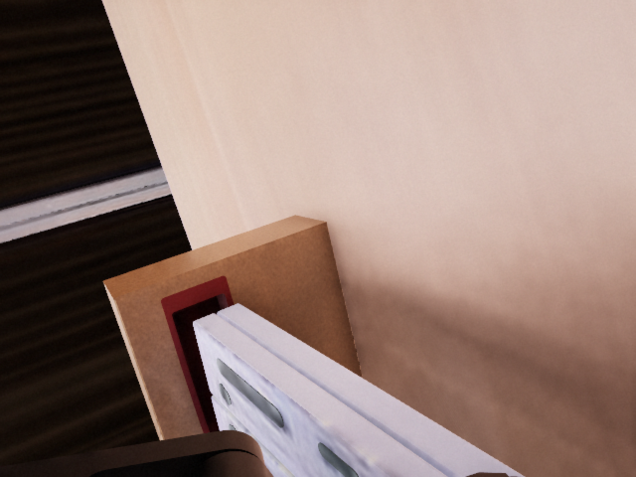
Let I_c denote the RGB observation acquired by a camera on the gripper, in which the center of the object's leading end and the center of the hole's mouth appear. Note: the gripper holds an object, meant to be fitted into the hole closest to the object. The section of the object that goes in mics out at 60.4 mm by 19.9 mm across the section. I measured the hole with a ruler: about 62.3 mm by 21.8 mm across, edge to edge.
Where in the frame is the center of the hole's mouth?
(220,373)
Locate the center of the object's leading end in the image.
(231,379)
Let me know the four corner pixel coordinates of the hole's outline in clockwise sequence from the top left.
(170,313), (224,292), (264,427), (215,452)
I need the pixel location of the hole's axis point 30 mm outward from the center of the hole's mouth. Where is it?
(246,404)
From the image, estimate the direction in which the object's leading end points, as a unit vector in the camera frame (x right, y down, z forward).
[-0.56, -0.17, 0.81]
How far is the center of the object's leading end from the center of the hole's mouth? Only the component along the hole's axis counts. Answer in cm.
0.50 cm
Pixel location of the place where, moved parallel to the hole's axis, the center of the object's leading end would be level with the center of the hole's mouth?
(227,375)
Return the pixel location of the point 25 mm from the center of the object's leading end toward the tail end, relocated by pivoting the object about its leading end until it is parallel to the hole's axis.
(254,405)
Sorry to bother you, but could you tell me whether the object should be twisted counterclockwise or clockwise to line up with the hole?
Counterclockwise
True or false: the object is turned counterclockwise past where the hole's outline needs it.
False
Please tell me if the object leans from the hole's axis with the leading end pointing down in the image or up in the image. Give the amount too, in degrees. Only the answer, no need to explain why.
2.9 degrees up
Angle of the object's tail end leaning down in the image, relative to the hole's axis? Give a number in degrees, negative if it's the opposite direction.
2.9
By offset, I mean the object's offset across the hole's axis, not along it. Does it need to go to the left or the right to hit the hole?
left
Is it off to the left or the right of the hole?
right
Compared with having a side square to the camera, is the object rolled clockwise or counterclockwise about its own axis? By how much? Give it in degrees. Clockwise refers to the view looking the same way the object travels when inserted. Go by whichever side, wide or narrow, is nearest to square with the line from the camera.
29.3 degrees clockwise
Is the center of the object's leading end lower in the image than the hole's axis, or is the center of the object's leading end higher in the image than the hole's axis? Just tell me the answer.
Lower
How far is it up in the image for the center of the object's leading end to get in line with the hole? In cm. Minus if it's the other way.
0.11
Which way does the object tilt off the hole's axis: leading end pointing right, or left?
Left
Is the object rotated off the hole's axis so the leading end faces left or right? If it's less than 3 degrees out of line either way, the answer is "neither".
Left
